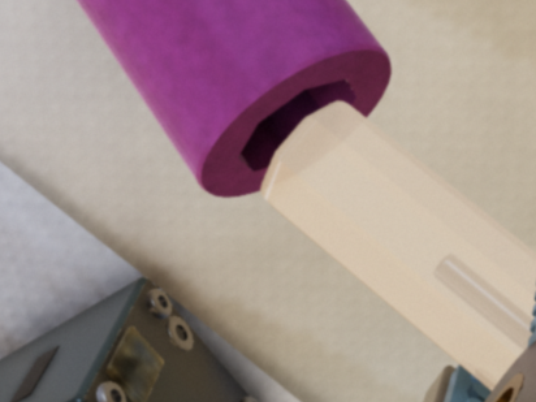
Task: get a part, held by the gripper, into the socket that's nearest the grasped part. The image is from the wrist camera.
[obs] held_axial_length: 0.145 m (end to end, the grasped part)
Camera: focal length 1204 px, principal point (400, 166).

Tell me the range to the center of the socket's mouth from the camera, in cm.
15.6 cm
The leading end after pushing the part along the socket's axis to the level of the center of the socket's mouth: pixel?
(270, 106)
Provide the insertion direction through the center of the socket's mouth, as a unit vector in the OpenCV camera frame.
[-0.57, -0.77, 0.31]
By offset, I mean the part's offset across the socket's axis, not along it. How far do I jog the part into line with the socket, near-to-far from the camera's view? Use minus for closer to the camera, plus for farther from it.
+10.3 mm
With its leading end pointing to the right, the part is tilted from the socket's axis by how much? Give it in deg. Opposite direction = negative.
-14
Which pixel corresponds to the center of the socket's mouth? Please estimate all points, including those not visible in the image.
(298, 126)
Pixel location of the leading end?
(300, 148)
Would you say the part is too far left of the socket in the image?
Yes
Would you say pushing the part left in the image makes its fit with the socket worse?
Yes
